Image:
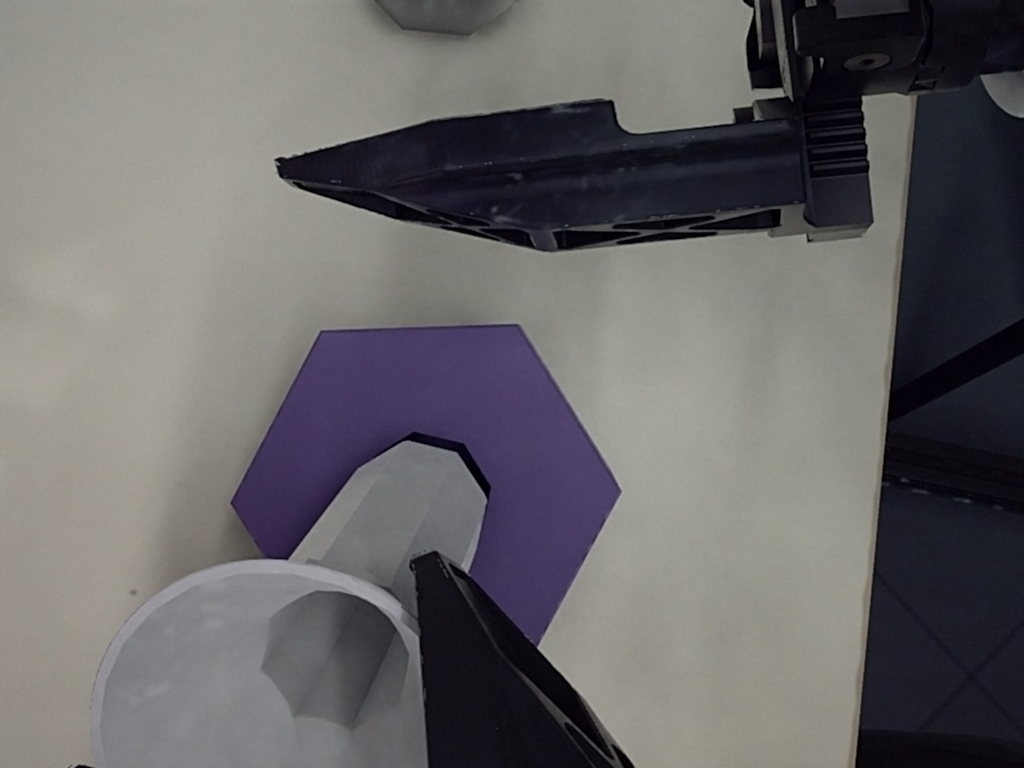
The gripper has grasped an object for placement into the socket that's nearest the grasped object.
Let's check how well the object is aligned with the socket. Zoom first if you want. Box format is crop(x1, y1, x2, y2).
crop(240, 248, 760, 768)
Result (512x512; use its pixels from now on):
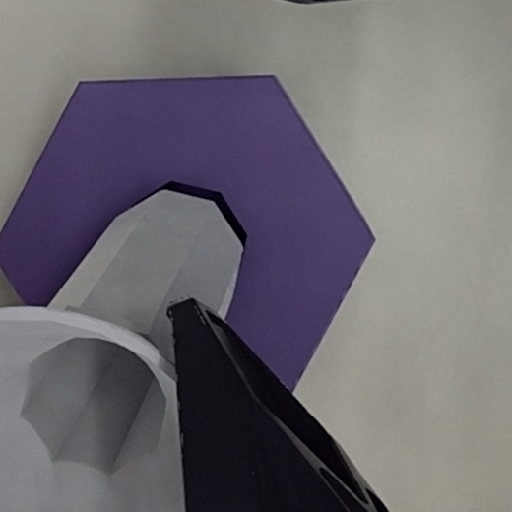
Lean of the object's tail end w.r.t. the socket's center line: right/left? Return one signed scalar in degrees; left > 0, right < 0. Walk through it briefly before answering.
Leading end at (178, 249)
50 mm back along its center line: (108, 379)
If it were straight, that would be at (139, 306)
The difference has a component of 33.5 px left
At about 7.58 px/mm, that's 33.5 / 7.58 = 4.4 mm
Its tail end leans asin(4.4 / 50) = 5° that way, so its leading end points right
Final answer: +5
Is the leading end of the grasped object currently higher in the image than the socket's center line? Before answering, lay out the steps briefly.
Leading end at (178, 249), socket at (182, 245)
Gap along the axis ≈ 17.7 mm
Pushed straight in, it lands at (188, 236)
Its miss has a component of 9.9 px up in the image
Scale that way ≈ 5.22 px/mm
Offset = 9.9 / 5.22 = 1.9 mm
Final answer: yes
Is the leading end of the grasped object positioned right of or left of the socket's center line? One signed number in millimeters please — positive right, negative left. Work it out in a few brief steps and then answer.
Leading end at (178, 249), socket at (182, 245)
Gap along the axis ≈ 17.7 mm
Pushed straight in, it lands at (188, 236)
Its miss has a component of 6.2 px right
Scale that way ≈ 5.23 px/mm
Offset = 6.2 / 5.23 = 1.2 mm
Final answer: +1.2
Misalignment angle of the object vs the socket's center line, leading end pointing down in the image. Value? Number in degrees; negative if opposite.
-11
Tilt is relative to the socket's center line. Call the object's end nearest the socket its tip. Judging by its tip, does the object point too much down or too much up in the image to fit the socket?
up
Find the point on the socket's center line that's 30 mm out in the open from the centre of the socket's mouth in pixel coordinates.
(163, 272)
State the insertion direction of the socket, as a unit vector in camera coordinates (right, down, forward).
[0.02, -0.05, 1.00]
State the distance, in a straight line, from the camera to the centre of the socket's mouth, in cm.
21.7 cm
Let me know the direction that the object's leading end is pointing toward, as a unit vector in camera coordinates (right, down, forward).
[0.11, -0.24, 0.96]
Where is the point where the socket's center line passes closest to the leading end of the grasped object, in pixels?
(172, 260)
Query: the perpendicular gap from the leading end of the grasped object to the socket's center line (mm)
2.2
